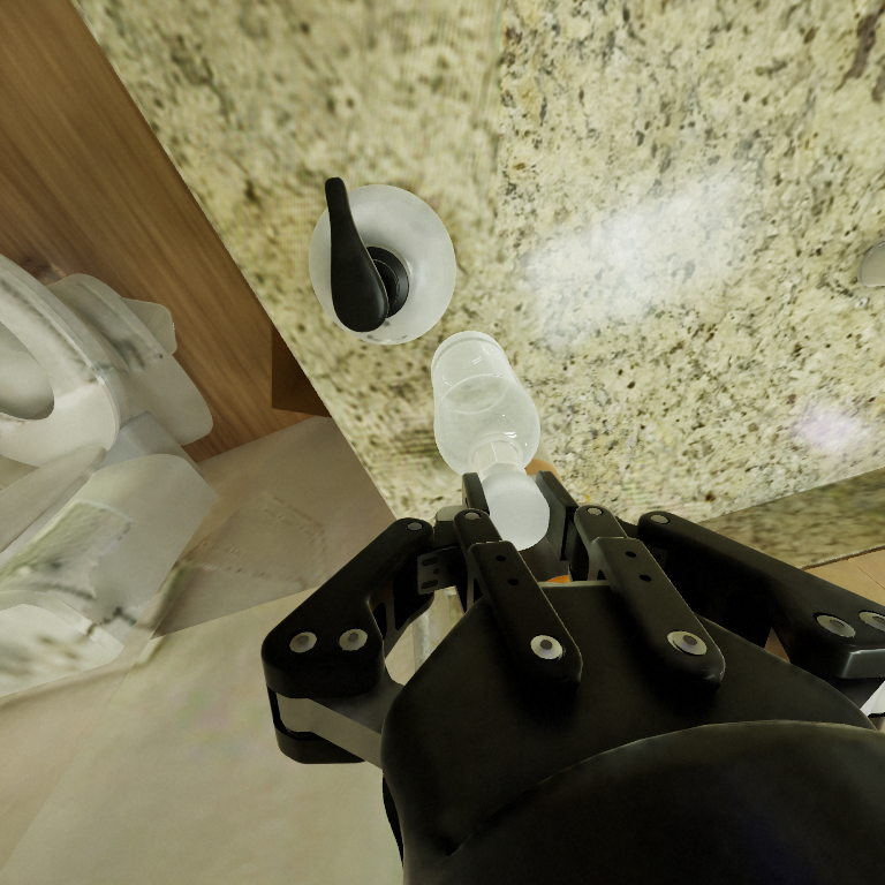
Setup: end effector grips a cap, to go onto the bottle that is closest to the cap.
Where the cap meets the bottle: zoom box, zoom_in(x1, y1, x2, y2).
zoom_in(440, 420, 590, 570)
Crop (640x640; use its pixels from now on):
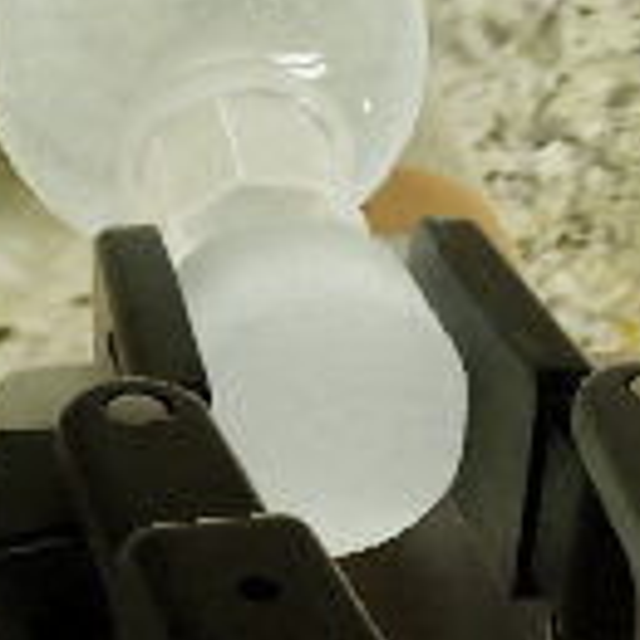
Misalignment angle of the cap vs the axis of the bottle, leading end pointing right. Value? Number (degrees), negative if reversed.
-4
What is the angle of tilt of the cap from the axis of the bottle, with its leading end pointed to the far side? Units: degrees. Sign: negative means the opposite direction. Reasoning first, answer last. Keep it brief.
If it were straight, the cap would be seen about 41° from end-on
It's seen about 29° from end-on
Its tail end leans 41 - 29 = 12° to the near side, so its leading end points to the far side
Final answer: 12
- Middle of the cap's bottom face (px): (284, 341)
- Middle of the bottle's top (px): (262, 259)
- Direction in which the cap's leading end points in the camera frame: [-0.04, -0.32, 0.95]
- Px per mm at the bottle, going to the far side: 7.2
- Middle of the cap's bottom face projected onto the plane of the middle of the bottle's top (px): (264, 272)
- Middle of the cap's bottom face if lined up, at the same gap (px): (282, 327)
